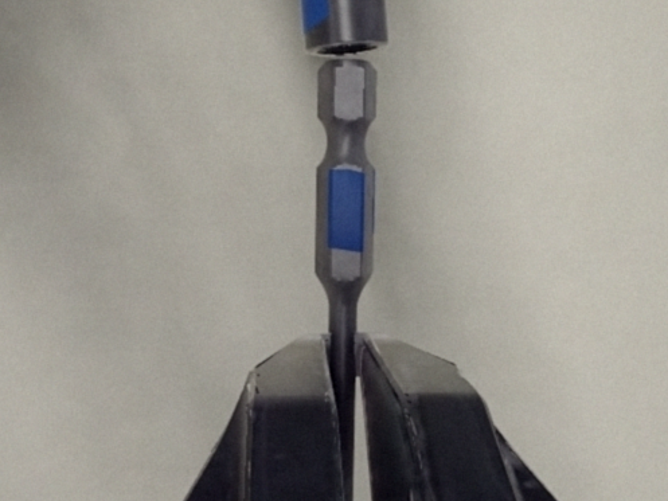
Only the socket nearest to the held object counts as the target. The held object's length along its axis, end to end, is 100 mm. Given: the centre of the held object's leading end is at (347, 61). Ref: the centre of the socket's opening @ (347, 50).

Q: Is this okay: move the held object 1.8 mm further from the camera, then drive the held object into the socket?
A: Not yet. Tilt the held object's back end 5° to the right, pivoting on its leading end. Then make that move, and guide it straight in.
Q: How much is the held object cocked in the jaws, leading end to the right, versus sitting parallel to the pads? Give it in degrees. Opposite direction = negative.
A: 1
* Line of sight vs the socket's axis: 83°
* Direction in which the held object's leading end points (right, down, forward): [0.01, -1.00, -0.07]
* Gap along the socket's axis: 1.5 mm
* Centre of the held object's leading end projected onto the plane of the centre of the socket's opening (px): (346, 48)
